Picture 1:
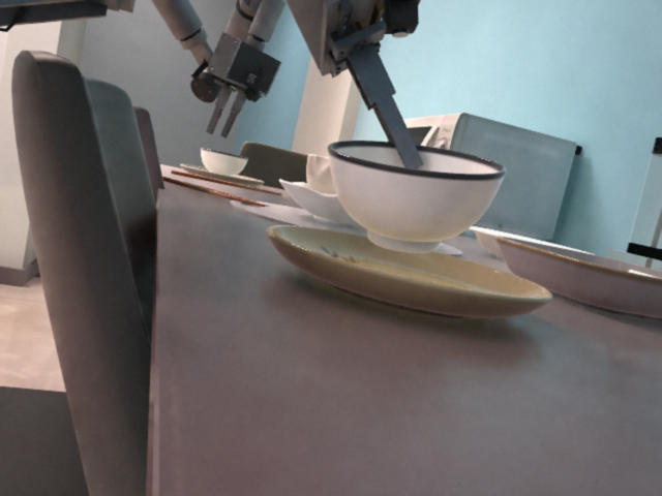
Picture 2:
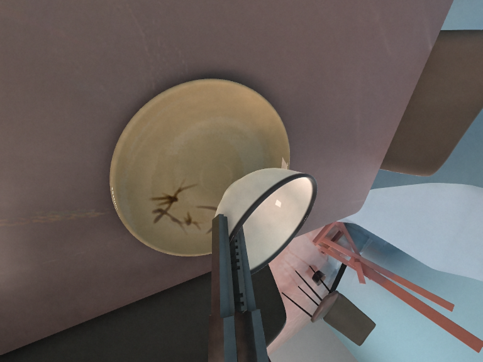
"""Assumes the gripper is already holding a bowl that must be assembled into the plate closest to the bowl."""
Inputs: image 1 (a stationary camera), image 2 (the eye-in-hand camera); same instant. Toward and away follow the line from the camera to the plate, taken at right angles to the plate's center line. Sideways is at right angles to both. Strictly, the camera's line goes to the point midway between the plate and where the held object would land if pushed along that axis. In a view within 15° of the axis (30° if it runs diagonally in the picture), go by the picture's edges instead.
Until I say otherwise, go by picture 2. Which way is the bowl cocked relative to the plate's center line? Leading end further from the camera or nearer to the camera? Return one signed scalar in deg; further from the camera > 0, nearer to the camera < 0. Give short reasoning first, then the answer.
If it were straight, the bowl would be seen about 41° from end-on
It's seen about 53° from end-on
Its rear end leans 53 - 41 = 12° further from the camera, so its leading end points nearer to the camera
=> -12
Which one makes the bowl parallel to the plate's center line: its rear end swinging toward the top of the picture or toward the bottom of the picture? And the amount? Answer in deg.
0°
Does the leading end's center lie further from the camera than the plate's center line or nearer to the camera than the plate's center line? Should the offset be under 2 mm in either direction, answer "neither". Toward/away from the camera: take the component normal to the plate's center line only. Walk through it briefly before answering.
Picture 2: leading end at (239, 195), plate at (224, 183)
Picture 1: leading end at (402, 242), plate at (406, 257)
Let g be the gap along the axis, d the offset away from picture 2's camera, and s the offset downward in picture 2
s ≈ -1.5 mm
In picture 2 it looks 21.8 mm out along the axis: 0.56 g + 0.83 d + 0.01 s = 21.8
In picture 1 it looks 9.4 mm out along the axis: 0.99 g - 0.1 d + 0.04 s = 9.4
Solving: g = 11.4 mm, d = 18.6 mm
=> further
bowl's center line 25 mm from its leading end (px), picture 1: (408, 206)
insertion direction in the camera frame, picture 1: [-0.21, 0.97, 0.12]
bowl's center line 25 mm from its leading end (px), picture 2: (253, 208)
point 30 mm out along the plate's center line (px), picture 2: (236, 195)
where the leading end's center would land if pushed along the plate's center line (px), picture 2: (234, 191)
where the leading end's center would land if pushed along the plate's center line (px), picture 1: (399, 258)
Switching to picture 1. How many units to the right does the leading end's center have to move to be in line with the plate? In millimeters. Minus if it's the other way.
5.0
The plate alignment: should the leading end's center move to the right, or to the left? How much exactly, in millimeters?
5.0 mm right
